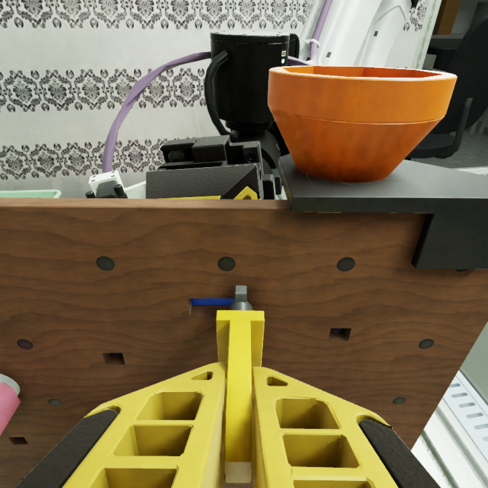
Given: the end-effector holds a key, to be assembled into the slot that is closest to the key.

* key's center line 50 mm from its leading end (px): (238, 459)
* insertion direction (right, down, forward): [-0.01, -0.55, 0.83]
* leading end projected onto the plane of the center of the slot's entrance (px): (240, 297)
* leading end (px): (240, 301)

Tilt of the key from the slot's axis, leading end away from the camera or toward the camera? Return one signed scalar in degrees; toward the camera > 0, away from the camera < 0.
3

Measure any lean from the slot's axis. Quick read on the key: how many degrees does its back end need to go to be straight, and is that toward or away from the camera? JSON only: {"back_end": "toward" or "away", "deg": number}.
{"back_end": "toward", "deg": 3}
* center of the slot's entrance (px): (213, 307)
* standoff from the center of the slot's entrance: 2 mm
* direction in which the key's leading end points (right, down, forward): [0.00, -0.60, 0.80]

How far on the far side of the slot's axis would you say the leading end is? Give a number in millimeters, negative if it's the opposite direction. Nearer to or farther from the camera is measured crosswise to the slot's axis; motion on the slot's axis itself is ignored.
-5

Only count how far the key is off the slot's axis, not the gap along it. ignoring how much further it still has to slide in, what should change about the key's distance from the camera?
make it farther
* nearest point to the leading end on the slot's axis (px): (213, 311)
